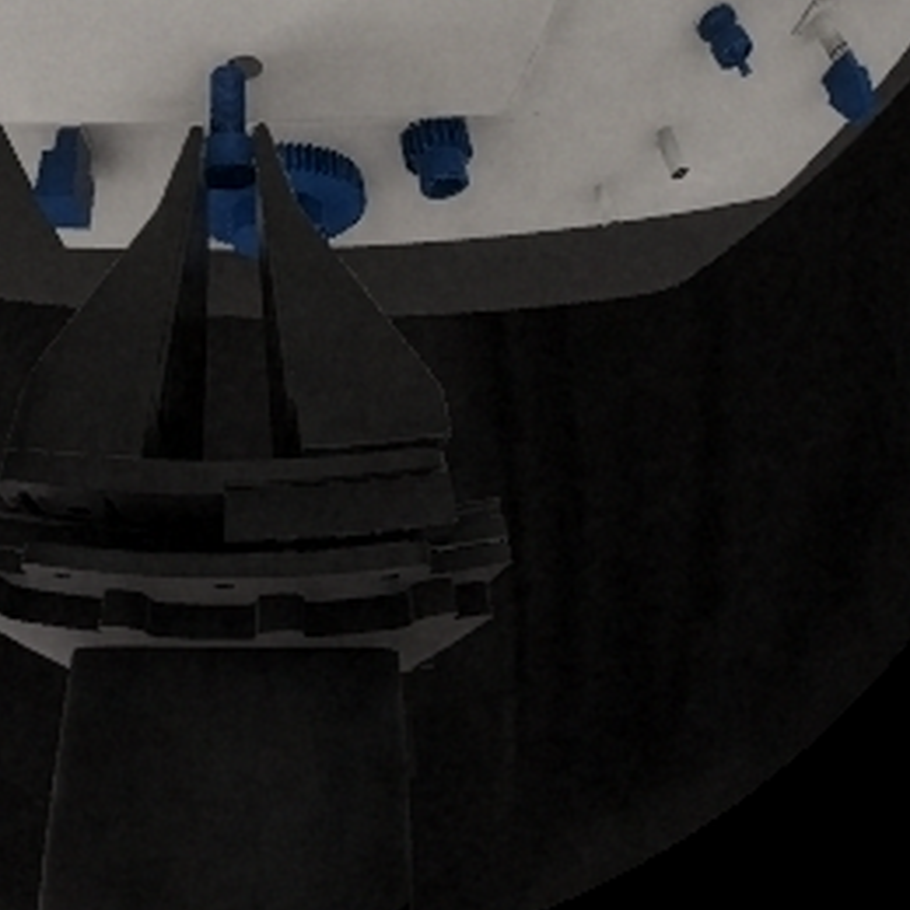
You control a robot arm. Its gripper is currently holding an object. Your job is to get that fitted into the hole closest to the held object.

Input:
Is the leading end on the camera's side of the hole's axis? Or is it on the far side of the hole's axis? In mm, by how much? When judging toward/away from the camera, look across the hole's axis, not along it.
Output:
Far side, 1.6 mm
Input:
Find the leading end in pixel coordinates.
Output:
(228,74)
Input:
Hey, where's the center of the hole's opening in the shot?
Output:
(243,68)
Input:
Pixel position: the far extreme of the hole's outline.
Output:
(243,80)
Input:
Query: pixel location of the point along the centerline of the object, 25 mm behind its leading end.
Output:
(228,164)
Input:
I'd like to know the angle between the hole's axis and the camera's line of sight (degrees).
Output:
49.3°
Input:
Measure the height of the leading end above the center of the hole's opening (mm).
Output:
0.6 mm
